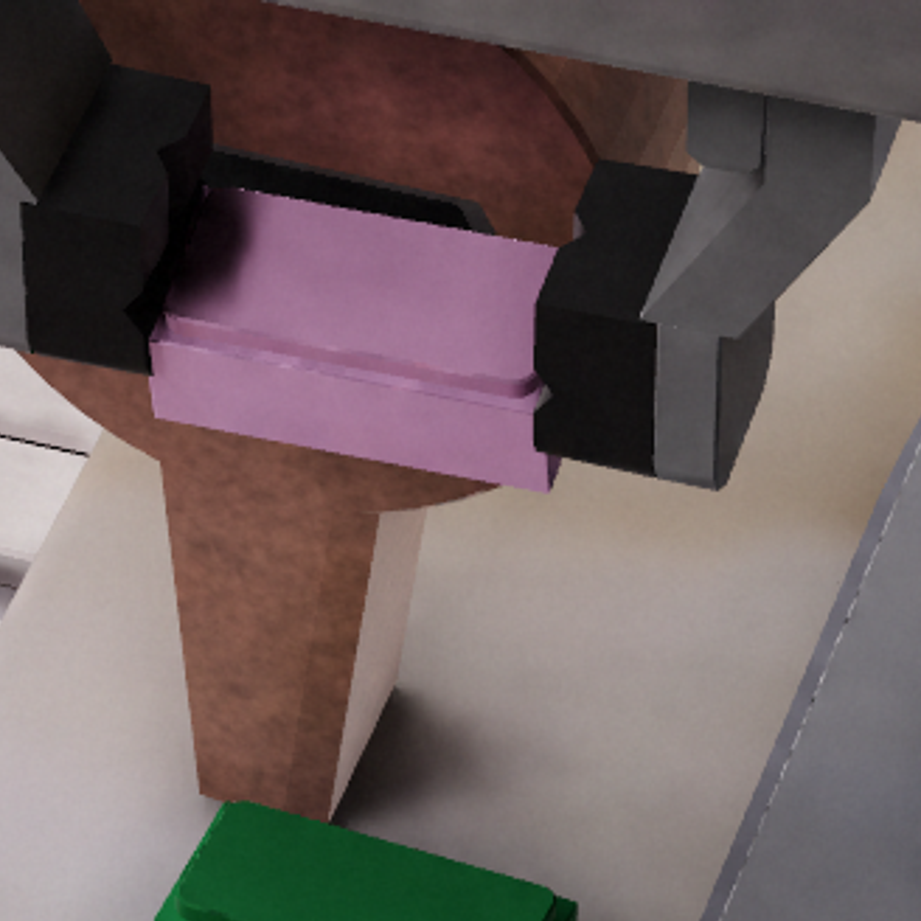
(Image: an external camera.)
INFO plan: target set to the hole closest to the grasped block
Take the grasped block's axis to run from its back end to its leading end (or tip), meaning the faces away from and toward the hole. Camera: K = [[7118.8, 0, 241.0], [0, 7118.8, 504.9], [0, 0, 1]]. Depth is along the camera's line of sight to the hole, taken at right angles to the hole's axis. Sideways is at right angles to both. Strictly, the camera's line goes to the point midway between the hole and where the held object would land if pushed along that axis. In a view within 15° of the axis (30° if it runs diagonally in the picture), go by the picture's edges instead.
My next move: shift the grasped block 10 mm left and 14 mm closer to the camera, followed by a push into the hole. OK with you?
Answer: No. That move goes the wrong way. Swing the grasped block's back end 5 degrees left and 11 degrees closer to the camera, pivoting on its leading end. Shift the grasped block 10 mm left and 14 mm farther from the camera. Then guide it straight in.
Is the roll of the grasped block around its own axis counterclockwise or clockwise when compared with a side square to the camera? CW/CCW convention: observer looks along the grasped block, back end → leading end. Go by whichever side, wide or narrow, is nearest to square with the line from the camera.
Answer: Counterclockwise
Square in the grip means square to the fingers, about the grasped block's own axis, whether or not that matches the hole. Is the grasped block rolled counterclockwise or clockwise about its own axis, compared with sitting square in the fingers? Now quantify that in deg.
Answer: 1 degree counterclockwise
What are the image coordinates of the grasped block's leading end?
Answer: (403, 252)
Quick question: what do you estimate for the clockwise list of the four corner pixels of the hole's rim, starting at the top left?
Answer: (76, 120), (473, 208), (468, 333), (77, 245)
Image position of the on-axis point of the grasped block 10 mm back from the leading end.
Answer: (366, 350)
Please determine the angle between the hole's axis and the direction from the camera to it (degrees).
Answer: 42
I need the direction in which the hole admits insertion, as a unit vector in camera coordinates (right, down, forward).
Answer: [0.32, -0.62, 0.71]
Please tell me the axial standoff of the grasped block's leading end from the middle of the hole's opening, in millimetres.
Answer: 12
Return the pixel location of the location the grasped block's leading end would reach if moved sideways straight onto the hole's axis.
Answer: (226, 313)
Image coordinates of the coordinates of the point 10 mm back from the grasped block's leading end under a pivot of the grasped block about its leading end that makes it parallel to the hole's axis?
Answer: (363, 330)
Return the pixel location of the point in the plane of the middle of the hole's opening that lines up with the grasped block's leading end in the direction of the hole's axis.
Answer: (448, 165)
